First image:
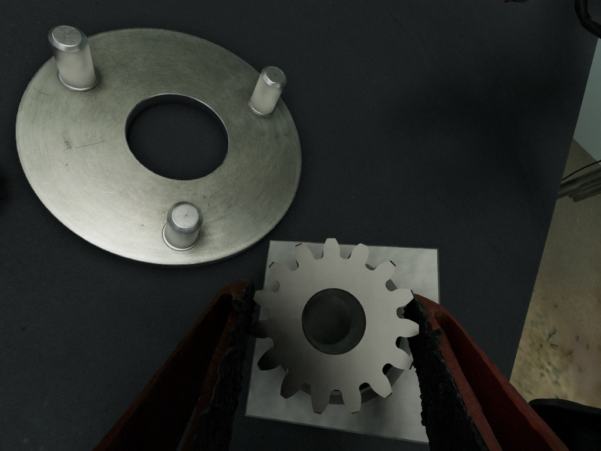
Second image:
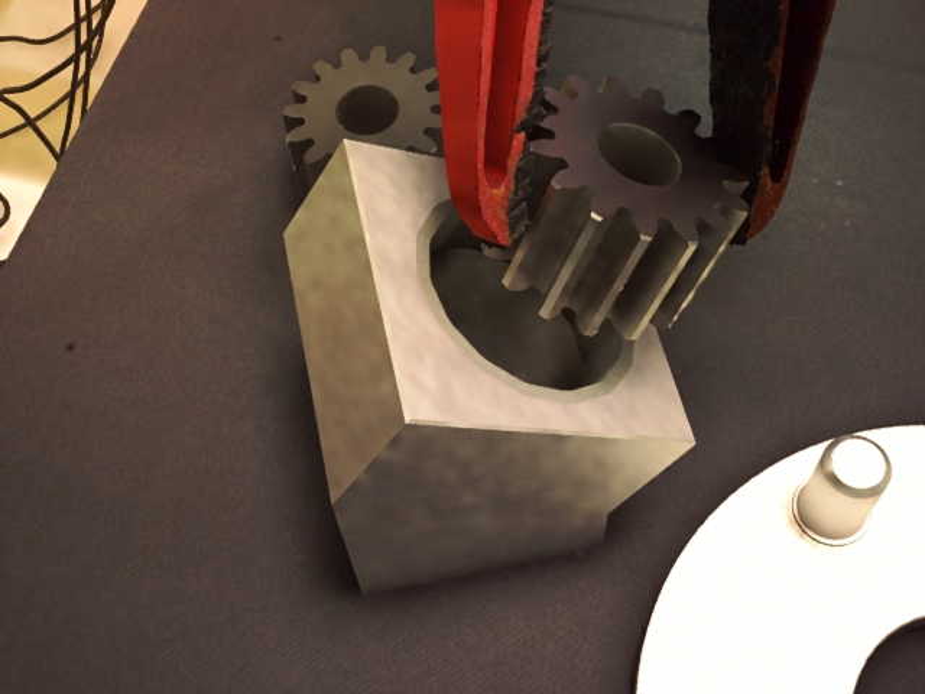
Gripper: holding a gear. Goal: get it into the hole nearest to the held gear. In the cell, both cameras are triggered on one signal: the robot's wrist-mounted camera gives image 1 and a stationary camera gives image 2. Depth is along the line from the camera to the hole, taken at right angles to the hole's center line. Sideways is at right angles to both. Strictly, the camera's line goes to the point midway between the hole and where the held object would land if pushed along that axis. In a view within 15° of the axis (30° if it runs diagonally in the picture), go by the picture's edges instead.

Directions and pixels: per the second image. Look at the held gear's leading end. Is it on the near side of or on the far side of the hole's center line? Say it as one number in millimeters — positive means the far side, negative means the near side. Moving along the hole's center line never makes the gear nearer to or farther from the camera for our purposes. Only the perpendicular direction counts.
1.8
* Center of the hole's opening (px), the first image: (340, 326)
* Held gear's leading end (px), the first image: (327, 319)
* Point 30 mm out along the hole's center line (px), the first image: (333, 317)
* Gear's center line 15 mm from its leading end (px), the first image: (330, 320)
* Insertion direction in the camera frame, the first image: [0.17, 0.36, 0.92]
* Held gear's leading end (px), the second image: (584, 253)
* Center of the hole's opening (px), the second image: (529, 293)
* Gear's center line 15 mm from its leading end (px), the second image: (616, 196)
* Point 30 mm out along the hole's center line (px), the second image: (616, 197)
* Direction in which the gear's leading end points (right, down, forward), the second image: [-0.31, 0.63, 0.72]
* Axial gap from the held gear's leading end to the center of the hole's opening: 14.8 mm
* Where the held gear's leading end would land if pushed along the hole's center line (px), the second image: (543, 298)
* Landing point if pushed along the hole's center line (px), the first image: (331, 323)

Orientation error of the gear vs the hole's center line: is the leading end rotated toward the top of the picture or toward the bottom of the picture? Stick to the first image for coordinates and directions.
Up

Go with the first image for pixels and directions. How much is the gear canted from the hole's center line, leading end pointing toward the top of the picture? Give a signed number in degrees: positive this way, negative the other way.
7

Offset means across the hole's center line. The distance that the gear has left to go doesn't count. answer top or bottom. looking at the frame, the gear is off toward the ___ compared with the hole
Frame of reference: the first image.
top

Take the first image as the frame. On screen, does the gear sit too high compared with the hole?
Yes

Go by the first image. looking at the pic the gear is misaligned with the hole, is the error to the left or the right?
to the left
